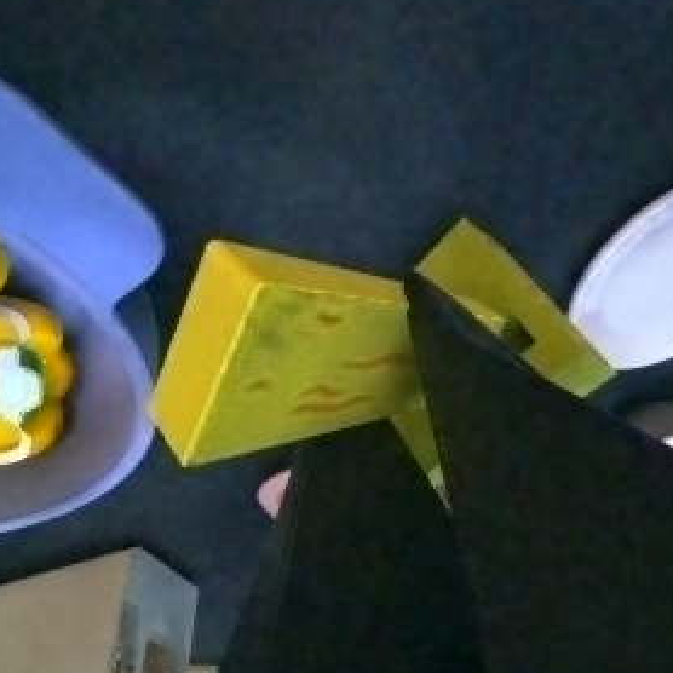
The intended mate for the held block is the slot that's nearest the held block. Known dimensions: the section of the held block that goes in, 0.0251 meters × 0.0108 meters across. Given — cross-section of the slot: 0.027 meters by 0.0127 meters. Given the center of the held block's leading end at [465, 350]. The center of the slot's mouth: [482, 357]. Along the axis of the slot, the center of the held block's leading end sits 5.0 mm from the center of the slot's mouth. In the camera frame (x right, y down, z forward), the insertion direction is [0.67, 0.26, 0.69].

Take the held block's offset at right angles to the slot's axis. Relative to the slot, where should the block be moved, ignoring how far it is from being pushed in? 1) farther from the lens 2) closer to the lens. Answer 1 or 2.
2
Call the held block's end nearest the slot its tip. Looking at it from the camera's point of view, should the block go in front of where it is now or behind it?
front
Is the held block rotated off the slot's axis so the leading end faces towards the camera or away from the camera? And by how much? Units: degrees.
away, 13°
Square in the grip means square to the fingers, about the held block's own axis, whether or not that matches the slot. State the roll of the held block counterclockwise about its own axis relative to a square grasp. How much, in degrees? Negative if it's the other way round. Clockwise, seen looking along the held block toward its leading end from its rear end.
15
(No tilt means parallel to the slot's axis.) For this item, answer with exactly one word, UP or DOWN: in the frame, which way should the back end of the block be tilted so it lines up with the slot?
UP
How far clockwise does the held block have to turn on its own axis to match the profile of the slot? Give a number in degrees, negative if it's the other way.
15
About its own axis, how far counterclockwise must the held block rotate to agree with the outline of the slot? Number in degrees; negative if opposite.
-15
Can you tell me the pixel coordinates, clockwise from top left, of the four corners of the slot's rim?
[436, 371], [507, 307], [536, 341], [457, 407]
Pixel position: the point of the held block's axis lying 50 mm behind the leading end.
[341, 353]
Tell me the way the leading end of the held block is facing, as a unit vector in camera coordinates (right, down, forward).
[0.58, 0.02, 0.81]
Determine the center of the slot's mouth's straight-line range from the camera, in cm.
11.4 cm
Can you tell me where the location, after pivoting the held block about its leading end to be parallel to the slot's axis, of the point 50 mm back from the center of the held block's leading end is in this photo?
[319, 284]
